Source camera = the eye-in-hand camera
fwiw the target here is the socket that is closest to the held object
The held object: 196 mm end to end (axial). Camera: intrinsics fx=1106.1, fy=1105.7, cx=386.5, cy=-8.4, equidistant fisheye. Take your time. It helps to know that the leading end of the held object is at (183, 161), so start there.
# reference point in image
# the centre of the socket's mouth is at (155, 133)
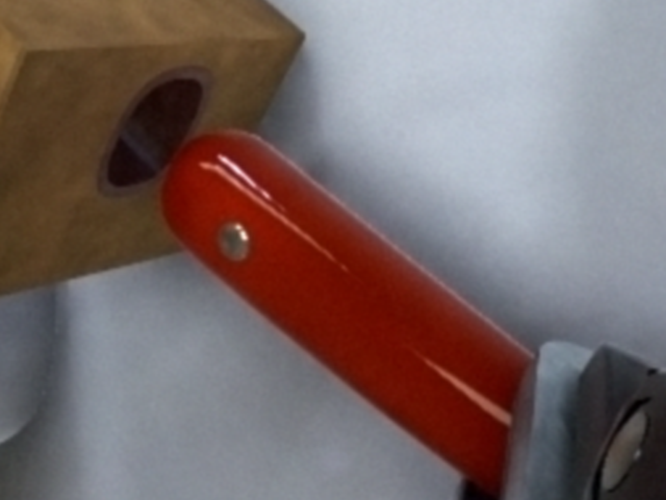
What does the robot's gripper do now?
Tilt the held object's back end 4.3° left and 3.7° farther from the camera, pivoting on its leading end. Then push it straight in.
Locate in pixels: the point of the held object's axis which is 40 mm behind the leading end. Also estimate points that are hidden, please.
(404, 342)
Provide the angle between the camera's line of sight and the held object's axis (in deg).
57.4°
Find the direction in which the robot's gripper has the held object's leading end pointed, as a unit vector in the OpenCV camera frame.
[-0.74, -0.47, 0.49]
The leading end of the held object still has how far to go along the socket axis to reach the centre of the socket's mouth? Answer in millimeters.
6.1 mm
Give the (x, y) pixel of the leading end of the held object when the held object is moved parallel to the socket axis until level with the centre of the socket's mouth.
(155, 133)
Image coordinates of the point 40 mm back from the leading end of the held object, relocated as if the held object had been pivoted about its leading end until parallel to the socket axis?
(392, 364)
